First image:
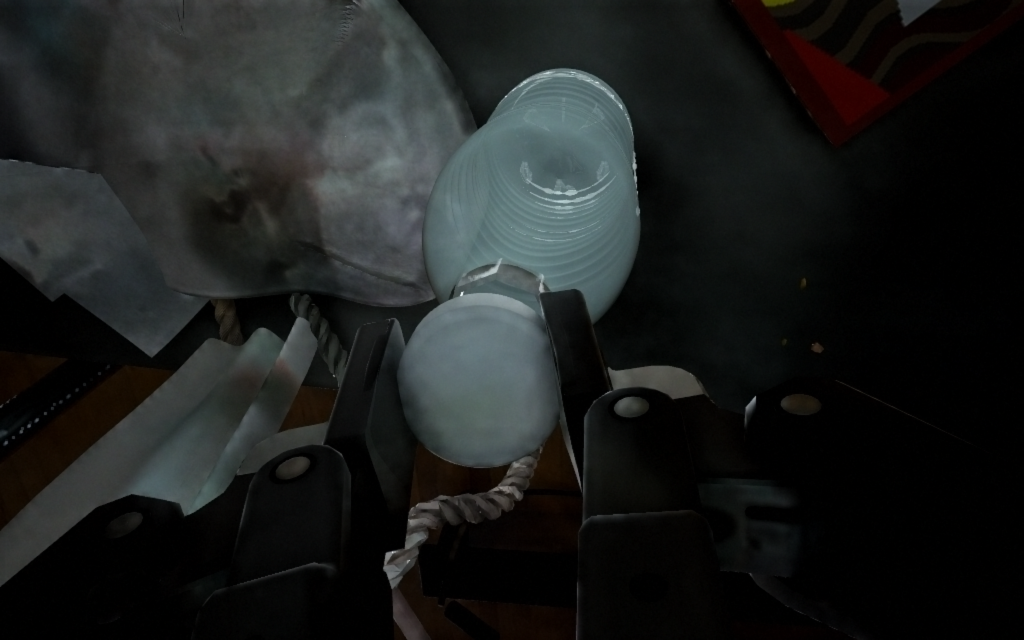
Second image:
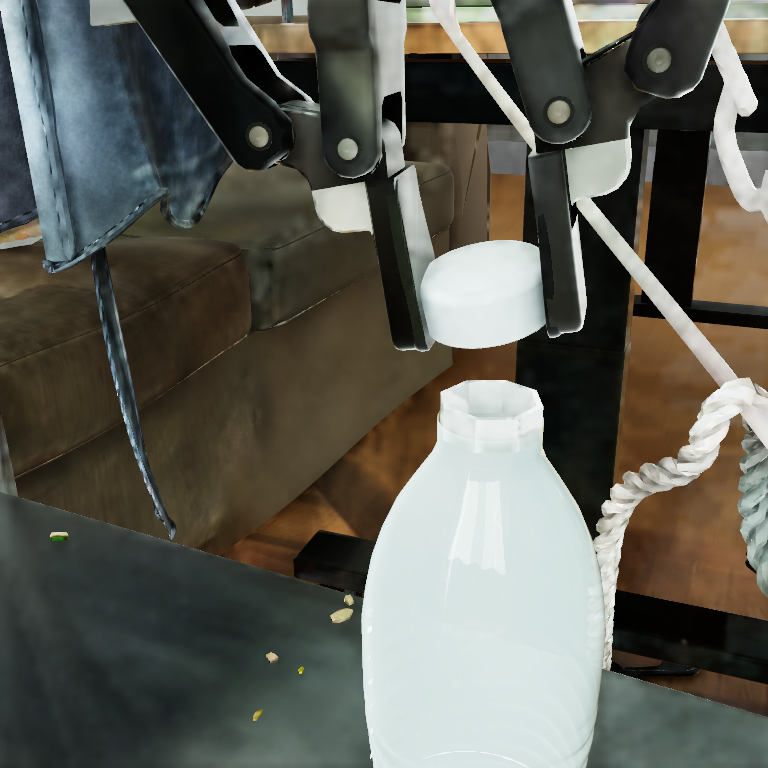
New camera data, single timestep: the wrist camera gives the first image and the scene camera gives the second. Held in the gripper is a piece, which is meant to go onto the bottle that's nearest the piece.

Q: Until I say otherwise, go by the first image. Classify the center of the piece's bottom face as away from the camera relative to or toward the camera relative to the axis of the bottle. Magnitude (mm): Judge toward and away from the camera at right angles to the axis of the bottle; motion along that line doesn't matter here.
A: toward, 1.6 mm

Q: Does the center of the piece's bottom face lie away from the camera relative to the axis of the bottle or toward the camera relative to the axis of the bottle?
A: toward

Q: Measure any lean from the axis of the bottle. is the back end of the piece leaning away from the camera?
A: no

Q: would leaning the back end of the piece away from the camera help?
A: yes
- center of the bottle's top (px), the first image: [499, 326]
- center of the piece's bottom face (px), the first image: [483, 369]
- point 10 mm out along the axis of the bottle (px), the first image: [492, 348]
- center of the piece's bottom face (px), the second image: [490, 314]
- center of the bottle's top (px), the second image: [490, 398]
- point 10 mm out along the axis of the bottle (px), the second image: [491, 358]
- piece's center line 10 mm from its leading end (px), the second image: [482, 275]
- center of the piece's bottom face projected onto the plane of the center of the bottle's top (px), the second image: [487, 401]
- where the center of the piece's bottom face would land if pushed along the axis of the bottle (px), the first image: [500, 319]

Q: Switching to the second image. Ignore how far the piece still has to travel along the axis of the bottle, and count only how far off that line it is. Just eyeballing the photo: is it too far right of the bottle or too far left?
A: It's too far left.

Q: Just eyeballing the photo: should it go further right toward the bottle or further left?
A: It should go further right.
